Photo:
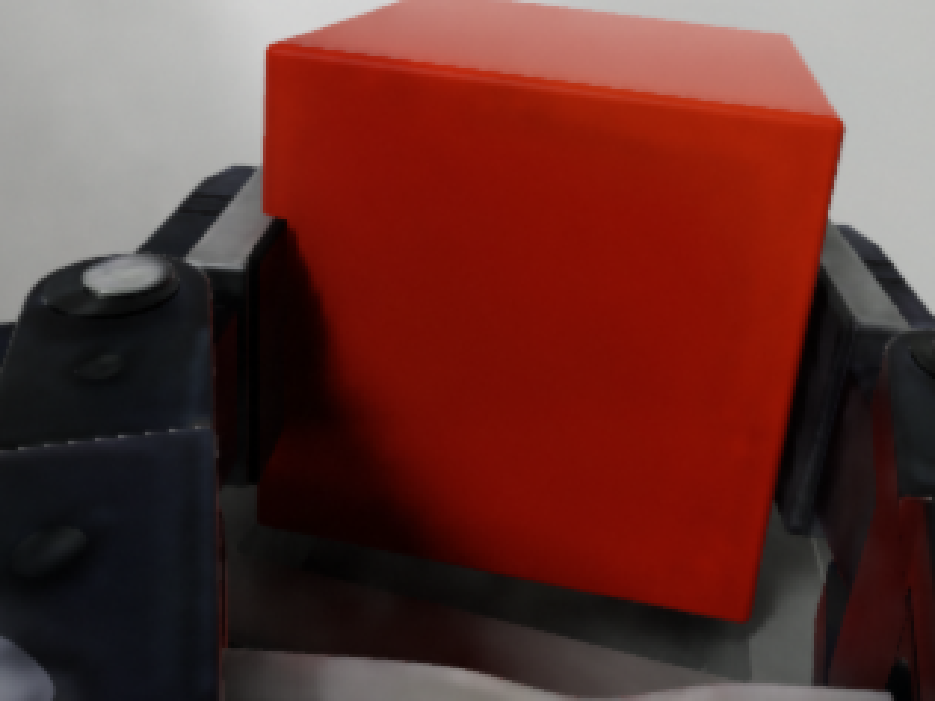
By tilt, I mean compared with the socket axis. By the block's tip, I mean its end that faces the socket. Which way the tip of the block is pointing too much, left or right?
It points too much to the right.
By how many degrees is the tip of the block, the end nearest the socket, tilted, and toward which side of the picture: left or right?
4.0° to the right
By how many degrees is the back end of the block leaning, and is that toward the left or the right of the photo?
4.0°, toward the left.
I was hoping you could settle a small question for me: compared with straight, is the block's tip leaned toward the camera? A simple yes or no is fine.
No
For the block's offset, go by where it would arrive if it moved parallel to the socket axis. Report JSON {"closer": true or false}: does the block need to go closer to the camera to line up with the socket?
{"closer": true}
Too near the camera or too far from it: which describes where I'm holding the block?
Too far from it.
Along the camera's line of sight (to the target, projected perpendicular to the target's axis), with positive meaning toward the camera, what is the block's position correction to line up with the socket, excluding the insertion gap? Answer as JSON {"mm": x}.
{"mm": 2.2}
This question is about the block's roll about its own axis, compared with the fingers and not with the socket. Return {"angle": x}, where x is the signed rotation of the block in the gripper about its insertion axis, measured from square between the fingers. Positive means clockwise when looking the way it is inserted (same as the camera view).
{"angle": 10.0}
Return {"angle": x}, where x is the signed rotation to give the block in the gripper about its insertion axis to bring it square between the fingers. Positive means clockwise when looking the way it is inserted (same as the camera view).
{"angle": -10.0}
